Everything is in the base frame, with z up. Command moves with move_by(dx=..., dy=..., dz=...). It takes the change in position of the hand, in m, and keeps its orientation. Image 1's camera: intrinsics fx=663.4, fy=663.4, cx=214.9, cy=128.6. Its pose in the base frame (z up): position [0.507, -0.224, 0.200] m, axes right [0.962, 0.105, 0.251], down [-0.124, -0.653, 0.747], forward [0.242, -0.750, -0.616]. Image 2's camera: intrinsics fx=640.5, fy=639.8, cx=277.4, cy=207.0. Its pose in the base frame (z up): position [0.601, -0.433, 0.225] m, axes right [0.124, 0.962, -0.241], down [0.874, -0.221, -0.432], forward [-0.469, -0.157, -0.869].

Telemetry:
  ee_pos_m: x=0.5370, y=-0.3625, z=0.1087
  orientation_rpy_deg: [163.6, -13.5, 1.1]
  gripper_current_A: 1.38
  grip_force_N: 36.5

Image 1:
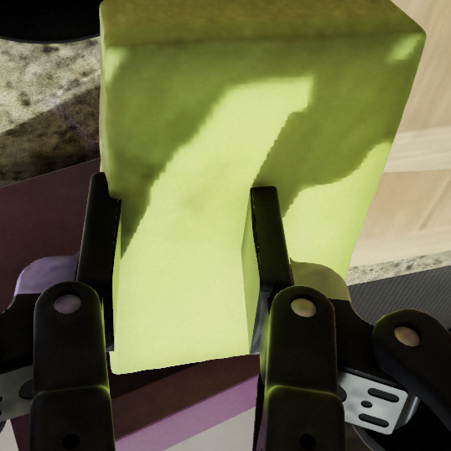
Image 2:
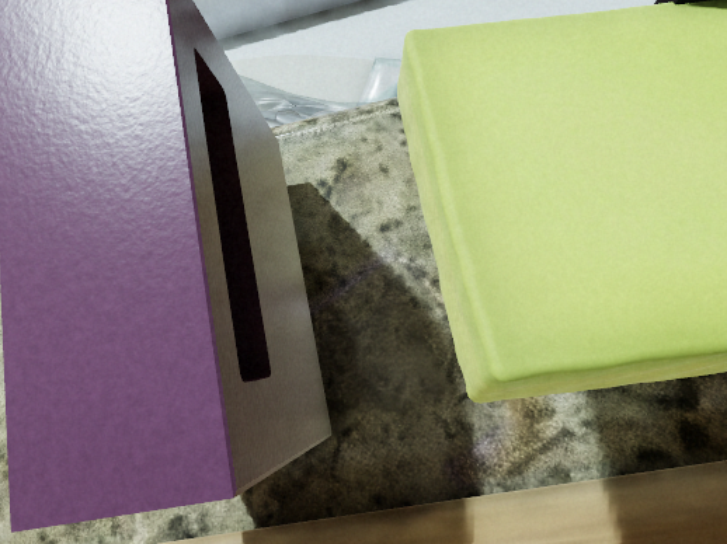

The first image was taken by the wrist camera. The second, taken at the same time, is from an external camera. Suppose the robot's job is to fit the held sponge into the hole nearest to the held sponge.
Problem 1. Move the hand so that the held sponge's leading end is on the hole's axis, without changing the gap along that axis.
move_by(dx=-0.0168, dy=0.0000, dz=-0.0166)
